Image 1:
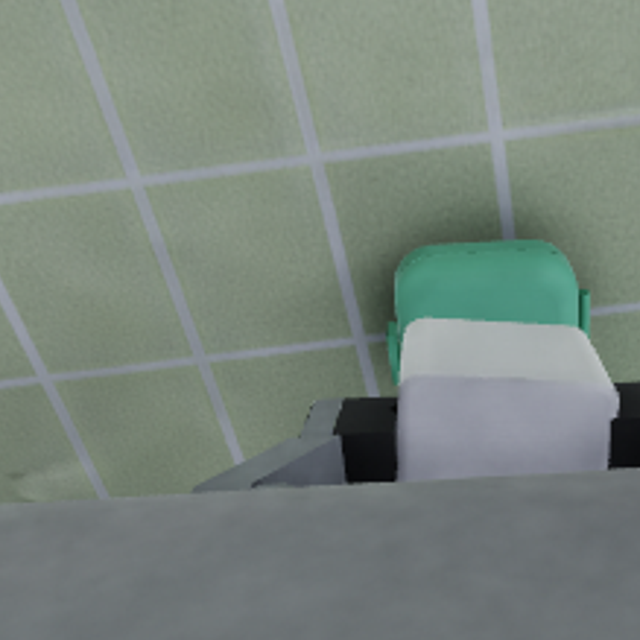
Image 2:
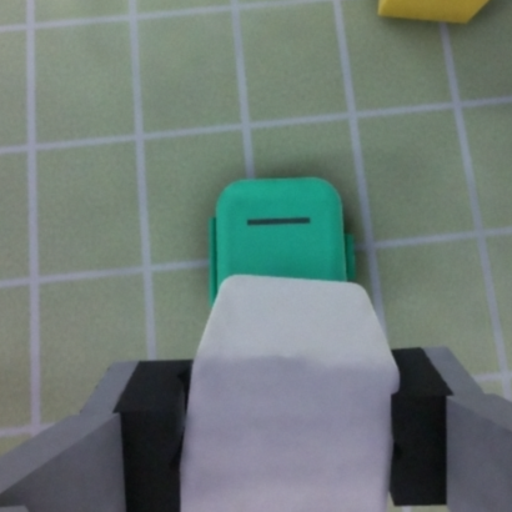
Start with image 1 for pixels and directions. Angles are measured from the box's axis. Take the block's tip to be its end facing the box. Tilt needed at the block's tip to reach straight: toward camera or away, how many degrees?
Toward, 11°
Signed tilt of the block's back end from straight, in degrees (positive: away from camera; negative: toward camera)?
-11°
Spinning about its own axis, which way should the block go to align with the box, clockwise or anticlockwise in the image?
It should go anticlockwise.
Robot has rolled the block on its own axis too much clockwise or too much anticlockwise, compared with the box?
clockwise
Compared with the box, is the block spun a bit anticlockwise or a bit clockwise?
clockwise
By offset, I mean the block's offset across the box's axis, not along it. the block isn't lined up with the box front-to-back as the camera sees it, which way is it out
forward, toward the camera
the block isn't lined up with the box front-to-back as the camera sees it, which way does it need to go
back, away from the camera
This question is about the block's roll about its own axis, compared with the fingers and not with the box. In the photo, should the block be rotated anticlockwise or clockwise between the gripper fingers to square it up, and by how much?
It should be rotated 7° anticlockwise between the fingers.
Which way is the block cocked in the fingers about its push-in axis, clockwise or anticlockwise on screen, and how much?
clockwise, 7°
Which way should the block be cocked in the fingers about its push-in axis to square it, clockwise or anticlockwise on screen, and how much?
anticlockwise, 7°
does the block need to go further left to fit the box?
no
